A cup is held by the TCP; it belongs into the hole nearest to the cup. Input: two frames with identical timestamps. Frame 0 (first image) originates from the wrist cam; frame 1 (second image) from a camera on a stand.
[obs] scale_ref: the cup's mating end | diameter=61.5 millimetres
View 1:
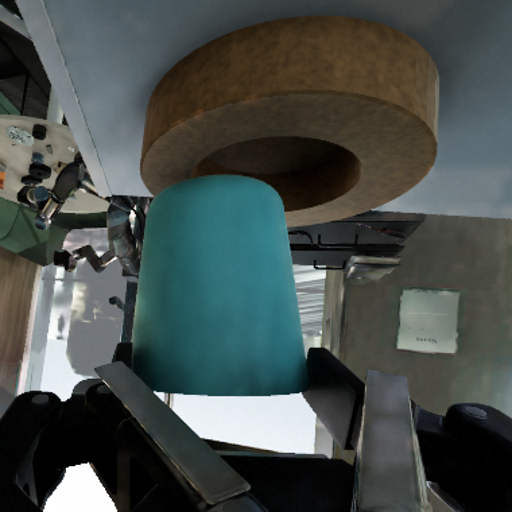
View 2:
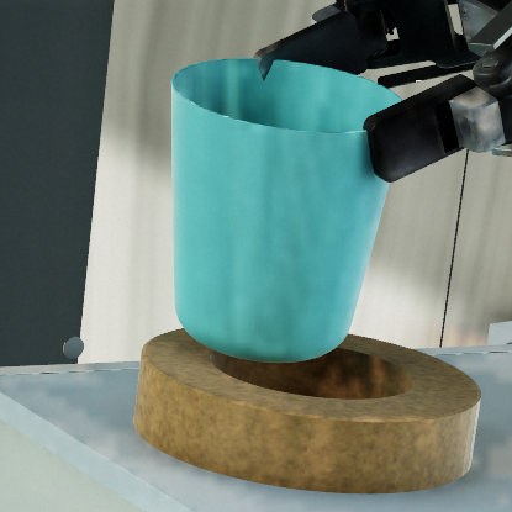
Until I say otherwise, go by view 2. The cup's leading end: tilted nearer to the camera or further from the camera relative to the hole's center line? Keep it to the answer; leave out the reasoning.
further

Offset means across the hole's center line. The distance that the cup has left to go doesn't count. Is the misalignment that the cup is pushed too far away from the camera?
Yes

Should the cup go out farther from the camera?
No
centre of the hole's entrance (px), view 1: (270, 181)
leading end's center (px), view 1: (212, 193)
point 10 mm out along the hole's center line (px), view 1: (268, 204)
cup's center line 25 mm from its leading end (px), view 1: (212, 249)
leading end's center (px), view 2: (260, 338)
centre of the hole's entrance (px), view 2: (312, 369)
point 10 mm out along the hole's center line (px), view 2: (316, 339)
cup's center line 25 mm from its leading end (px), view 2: (268, 267)
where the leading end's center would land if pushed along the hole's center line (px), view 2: (258, 350)
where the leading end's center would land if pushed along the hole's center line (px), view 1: (213, 185)
